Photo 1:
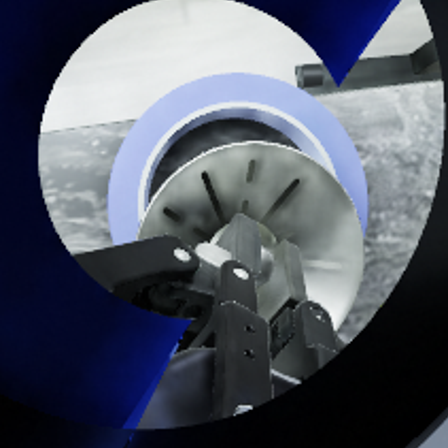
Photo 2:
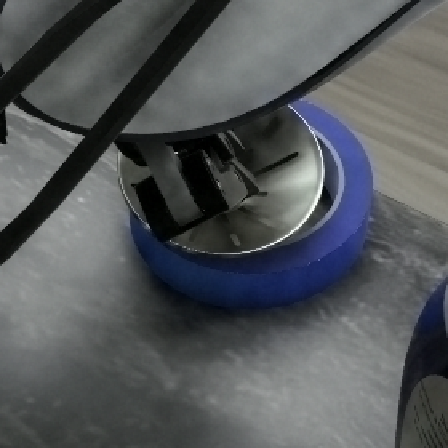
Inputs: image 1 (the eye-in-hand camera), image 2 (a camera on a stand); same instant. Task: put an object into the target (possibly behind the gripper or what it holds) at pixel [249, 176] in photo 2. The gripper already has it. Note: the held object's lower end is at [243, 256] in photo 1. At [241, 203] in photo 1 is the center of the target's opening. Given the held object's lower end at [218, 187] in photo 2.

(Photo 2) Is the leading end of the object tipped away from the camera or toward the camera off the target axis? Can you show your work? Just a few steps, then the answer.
Leading end at [218, 187]
10 mm back along its center line: [219, 174]
If it were straight, that would be at [218, 171]
The difference has a component of 3.0 px toward the camera
At about 1.8 px/mm, that's 3.0 / 1.8 = 1.7 mm
Its back end leans asin(1.7 / 10) = 10° that way, so its leading end points away from the camera
So: Away

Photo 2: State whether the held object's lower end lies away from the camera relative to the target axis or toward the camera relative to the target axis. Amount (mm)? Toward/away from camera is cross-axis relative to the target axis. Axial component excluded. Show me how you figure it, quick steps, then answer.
Leading end at [218, 187], target at [249, 176]
Gap along the axis ≈ 9.5 mm
Pushed straight in, it lands at [218, 201]
Its miss has a component of 26.1 px toward the camera
Scale that way ≈ 1.76 px/mm
Offset = 26.1 / 1.76 = 14.8 mm
So: 14.8 mm toward

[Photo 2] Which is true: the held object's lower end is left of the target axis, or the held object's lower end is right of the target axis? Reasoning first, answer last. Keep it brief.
Leading end at [218, 187], target at [249, 176]
Gap along the axis ≈ 9.5 mm
Pushed straight in, it lands at [218, 201]
Its miss has a component of 30.8 px left
Scale that way ≈ 2.35 px/mm
Offset = 30.8 / 2.35 = 13.1 mm
So: Left

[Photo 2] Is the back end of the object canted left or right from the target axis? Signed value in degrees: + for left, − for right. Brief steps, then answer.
Leading end at [218, 187]
10 mm back along its center line: [219, 174]
If it were straight, that would be at [218, 171]
The difference has a component of 1.5 px right
At about 2.43 px/mm, that's 1.5 / 2.43 = 0.6 mm
Its back end leans asin(0.6 / 10) = 3° that way, so its leading end points left
So: -3
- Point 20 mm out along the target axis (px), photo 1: [246, 203]
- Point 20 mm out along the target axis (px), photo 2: [250, 144]
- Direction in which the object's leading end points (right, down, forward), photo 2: [0.02, 0.52, 0.86]
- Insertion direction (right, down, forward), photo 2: [0.07, 0.65, 0.75]
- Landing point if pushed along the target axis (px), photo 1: [240, 254]

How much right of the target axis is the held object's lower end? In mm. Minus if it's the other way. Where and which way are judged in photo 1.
-0.2
